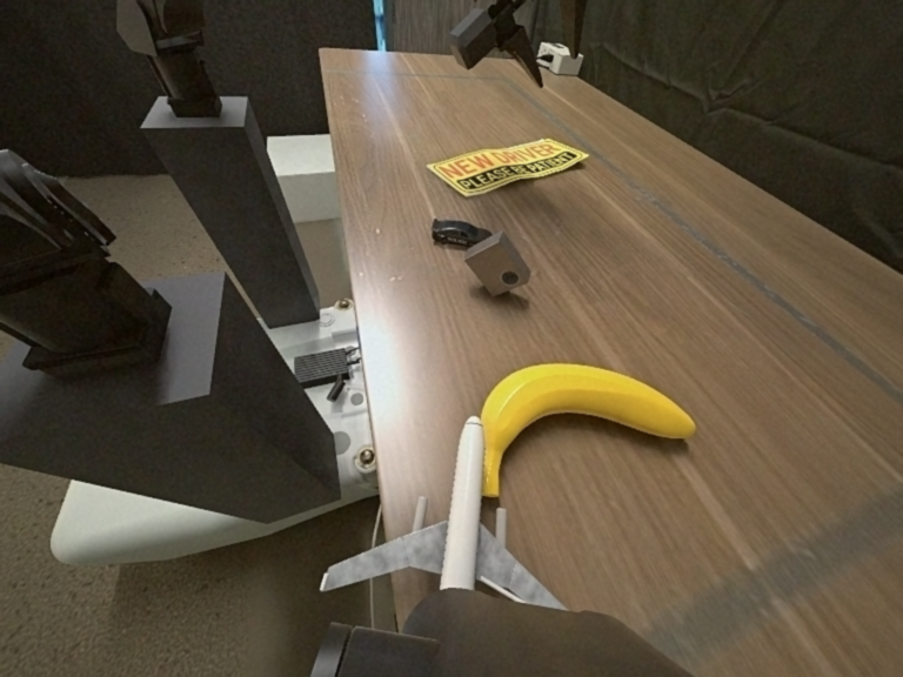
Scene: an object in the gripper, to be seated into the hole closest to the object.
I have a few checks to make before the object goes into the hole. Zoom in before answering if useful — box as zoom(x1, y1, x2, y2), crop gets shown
zoom(330, 200, 690, 560)
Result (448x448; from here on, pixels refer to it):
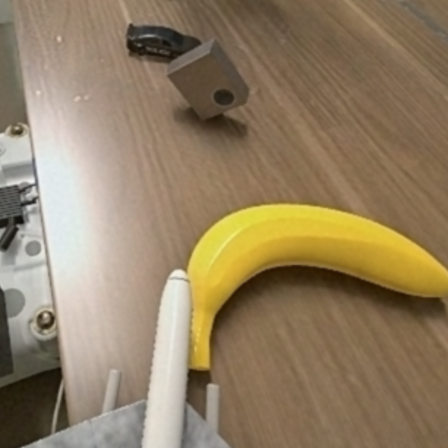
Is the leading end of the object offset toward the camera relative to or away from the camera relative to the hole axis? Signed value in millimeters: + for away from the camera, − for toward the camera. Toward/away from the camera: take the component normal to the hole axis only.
-14.4
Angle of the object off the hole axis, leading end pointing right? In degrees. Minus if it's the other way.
-10
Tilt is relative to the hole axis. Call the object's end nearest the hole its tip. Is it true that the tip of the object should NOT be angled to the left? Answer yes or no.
yes
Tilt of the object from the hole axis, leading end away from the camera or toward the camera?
Toward
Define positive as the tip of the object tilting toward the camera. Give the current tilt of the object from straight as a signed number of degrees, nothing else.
3
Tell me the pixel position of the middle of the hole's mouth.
(223, 97)
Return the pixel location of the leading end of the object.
(180, 269)
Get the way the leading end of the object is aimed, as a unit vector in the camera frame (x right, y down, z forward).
[0.14, -0.82, 0.55]
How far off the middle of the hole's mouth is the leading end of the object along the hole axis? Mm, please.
151.1 mm
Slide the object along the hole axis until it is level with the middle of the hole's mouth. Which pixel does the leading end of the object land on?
(231, 83)
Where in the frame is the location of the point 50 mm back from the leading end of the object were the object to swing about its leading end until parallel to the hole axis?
(149, 378)
